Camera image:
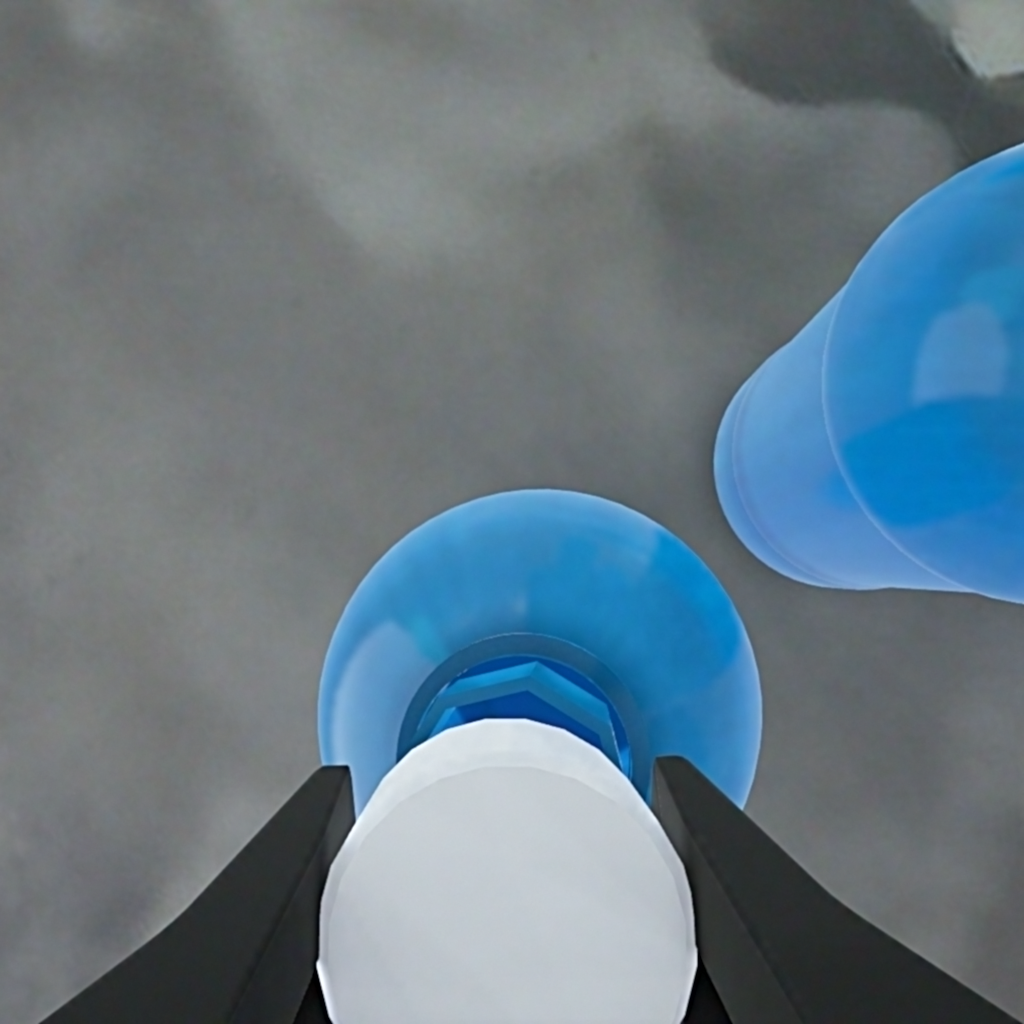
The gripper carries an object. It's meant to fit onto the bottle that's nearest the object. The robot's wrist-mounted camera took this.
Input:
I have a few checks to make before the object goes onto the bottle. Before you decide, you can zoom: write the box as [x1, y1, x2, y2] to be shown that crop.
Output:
[230, 484, 770, 1024]
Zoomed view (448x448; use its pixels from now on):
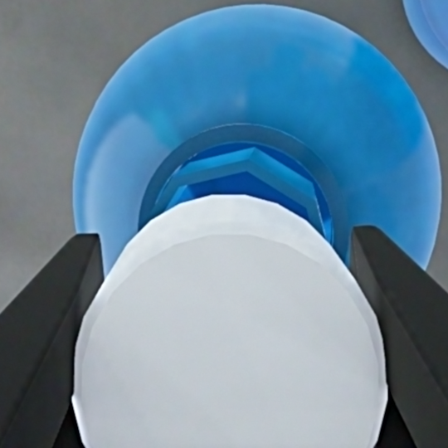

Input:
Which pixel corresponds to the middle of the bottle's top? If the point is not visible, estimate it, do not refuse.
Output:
(232, 261)

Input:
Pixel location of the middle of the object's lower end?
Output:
(228, 323)

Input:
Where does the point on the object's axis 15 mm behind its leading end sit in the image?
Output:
(229, 358)

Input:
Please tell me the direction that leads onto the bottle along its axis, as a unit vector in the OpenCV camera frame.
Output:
[0.06, 0.06, 1.00]

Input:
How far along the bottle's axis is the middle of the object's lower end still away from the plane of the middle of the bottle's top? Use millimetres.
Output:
Can't tell exactly from nearly end-on: about 0 to 9 mm. A side view would help.

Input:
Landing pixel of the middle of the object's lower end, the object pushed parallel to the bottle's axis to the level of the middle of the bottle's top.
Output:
(230, 317)

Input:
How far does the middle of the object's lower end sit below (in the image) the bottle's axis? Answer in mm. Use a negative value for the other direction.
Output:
+6.8

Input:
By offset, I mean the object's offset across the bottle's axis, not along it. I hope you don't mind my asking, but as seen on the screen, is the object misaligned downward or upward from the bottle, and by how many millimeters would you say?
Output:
Downward, 6.8 mm

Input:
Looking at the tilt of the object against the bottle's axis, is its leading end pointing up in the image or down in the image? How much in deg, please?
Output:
1° down
